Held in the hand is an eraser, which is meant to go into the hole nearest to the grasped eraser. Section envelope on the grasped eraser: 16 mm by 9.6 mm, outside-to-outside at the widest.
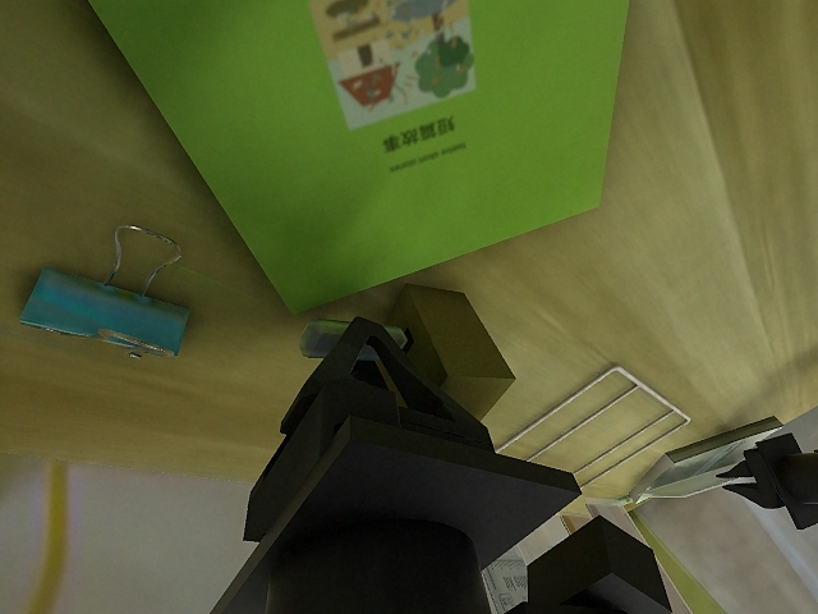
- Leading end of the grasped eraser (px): (398, 344)
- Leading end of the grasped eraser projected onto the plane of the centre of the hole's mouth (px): (402, 344)
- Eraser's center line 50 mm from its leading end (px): (306, 337)
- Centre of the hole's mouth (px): (404, 345)
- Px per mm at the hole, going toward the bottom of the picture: 2.0
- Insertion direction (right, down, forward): [0.86, 0.12, 0.49]
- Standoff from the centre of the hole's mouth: 2.8 mm

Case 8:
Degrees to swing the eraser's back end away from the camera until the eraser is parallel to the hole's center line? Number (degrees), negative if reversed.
+10

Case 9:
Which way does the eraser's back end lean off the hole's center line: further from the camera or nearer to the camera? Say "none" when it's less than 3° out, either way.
Nearer
